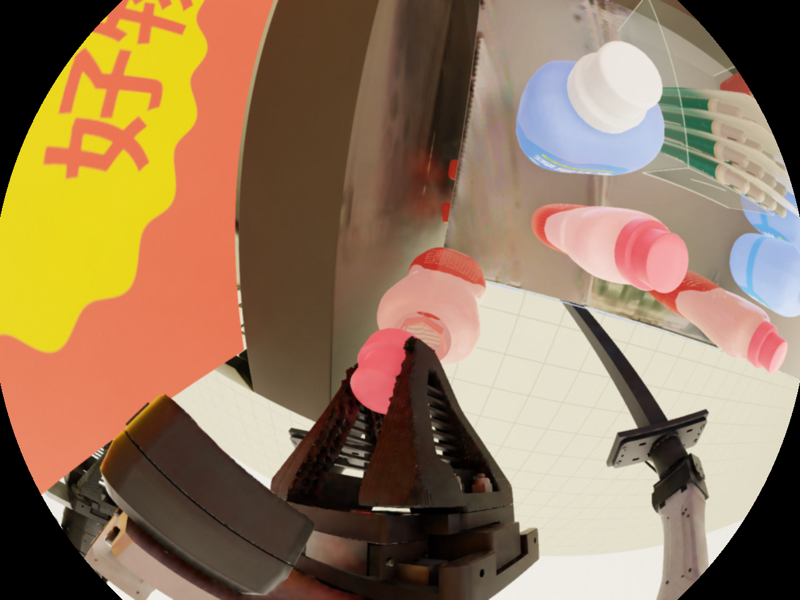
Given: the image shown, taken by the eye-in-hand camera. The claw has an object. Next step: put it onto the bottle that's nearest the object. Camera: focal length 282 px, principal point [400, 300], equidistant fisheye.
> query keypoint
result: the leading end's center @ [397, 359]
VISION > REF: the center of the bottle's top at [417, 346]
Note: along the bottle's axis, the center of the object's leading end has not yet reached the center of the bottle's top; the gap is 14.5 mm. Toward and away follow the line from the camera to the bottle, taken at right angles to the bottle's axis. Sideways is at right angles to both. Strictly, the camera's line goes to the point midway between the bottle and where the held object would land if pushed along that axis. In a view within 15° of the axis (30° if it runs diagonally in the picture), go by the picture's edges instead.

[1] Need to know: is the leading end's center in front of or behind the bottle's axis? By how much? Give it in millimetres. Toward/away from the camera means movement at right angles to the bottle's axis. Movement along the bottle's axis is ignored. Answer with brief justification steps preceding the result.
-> Leading end at [397, 359], bottle at [417, 346]
Gap along the axis ≈ 14.5 mm
Pushed straight on, it lands at [405, 345]
Its miss has a component of 5.0 px away from the viewer
Scale that way ≈ 1.53 px/mm
Offset = 5.0 / 1.53 = 3.3 mm
Answer: 3.3 mm behind
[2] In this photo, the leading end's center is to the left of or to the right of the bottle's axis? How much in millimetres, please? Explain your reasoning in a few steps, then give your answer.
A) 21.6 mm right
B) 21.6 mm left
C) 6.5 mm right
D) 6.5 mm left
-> Leading end at [397, 359], bottle at [417, 346]
Gap along the axis ≈ 14.5 mm
Pushed straight on, it lands at [405, 345]
Its miss has a component of 11.7 px to the left
Scale that way ≈ 1.81 px/mm
Offset = 11.7 / 1.81 = 6.5 mm
Answer: D
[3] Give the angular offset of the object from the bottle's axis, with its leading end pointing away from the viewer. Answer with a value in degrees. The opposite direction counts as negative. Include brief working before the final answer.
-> If it were straight, the object would be seen about 36° from end-on
It's seen about 41° from end-on
Its rear end leans 41 - 36 = 5° away from the viewer, so its leading end points toward the viewer
Answer: -5
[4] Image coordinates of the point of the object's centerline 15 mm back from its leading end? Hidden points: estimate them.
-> [387, 377]
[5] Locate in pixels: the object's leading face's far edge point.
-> [386, 381]
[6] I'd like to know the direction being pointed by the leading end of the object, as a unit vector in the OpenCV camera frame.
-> [0.32, -0.40, 0.86]
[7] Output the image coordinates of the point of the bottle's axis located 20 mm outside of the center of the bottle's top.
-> [408, 365]
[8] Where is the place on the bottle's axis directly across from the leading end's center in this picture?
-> [411, 360]
